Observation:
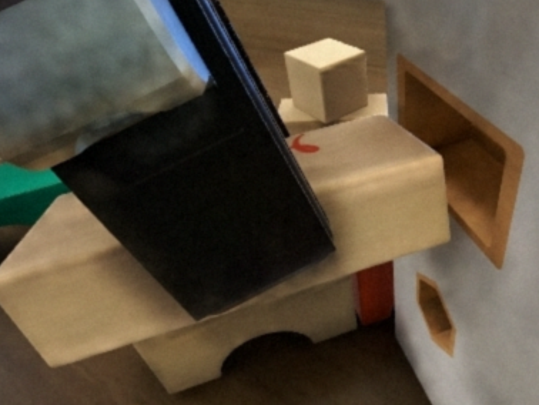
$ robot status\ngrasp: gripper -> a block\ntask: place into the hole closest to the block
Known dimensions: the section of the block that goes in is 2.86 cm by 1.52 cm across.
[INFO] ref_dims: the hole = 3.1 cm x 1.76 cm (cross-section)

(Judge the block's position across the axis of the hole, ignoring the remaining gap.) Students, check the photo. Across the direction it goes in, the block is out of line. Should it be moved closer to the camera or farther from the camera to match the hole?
Closer

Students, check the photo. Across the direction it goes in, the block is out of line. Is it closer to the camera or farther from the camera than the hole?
Farther

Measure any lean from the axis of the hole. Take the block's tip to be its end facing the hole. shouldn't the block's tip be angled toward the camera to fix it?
no

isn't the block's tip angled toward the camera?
yes

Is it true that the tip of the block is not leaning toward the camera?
No

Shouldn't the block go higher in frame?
Yes

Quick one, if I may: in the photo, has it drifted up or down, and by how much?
Down, 1.5 mm
